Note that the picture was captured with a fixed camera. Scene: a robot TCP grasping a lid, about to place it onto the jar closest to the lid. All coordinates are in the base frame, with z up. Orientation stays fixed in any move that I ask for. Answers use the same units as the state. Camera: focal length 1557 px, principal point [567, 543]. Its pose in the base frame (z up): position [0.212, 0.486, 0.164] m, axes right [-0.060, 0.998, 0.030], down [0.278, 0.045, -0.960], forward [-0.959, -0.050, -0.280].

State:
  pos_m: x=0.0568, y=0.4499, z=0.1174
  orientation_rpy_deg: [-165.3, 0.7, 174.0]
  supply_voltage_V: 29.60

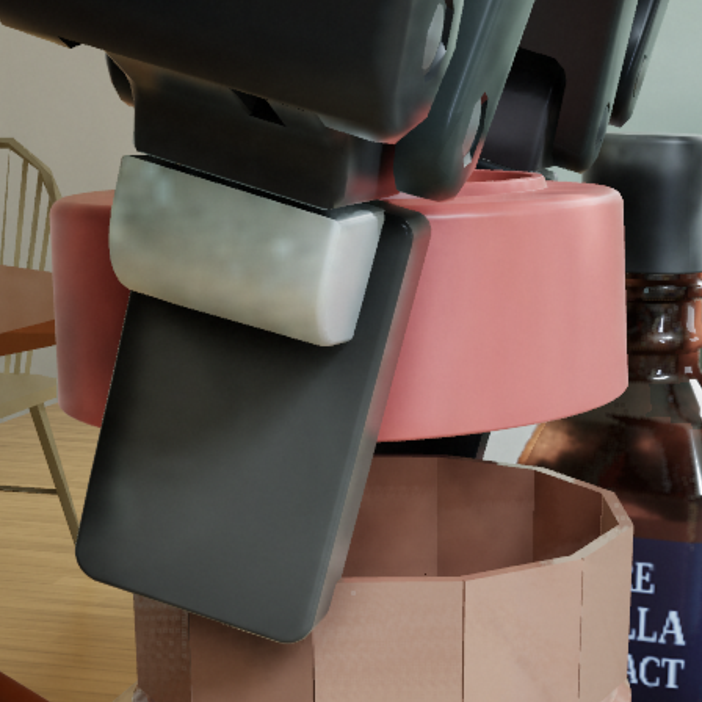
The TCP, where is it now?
x=0.0568, y=0.4499, z=0.1174
